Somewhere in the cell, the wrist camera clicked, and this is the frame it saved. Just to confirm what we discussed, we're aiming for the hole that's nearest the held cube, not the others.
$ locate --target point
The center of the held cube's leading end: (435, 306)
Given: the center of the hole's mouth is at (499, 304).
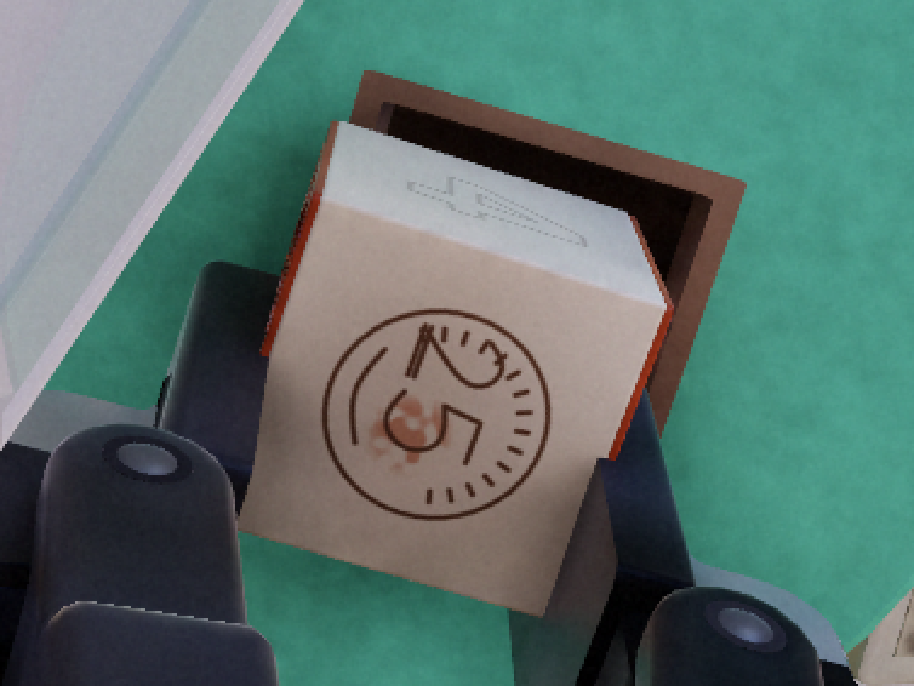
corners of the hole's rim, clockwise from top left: (380, 98), (713, 198), (614, 501), (294, 405)
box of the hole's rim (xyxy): [294, 98, 713, 501]
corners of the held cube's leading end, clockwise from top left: (330, 115), (635, 214), (533, 485), (239, 396)
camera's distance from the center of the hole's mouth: 17.6 cm
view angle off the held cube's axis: 17°
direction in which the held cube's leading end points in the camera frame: [-0.03, -0.30, 0.95]
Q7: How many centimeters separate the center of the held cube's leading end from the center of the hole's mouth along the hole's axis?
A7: Unclear when looking along the axis: about 0.00 to 1.10 cm. A look from the side would help.
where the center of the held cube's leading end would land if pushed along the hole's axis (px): (437, 300)
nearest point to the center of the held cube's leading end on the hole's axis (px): (498, 309)
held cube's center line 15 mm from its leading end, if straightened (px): (421, 345)
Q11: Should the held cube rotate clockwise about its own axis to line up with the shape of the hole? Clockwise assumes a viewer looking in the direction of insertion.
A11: no
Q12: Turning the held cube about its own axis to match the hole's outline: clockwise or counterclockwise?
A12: counterclockwise
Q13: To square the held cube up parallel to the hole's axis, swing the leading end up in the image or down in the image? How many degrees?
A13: down, 5°
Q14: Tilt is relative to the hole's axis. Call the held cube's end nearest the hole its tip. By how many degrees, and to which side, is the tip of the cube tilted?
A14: 6° to the left
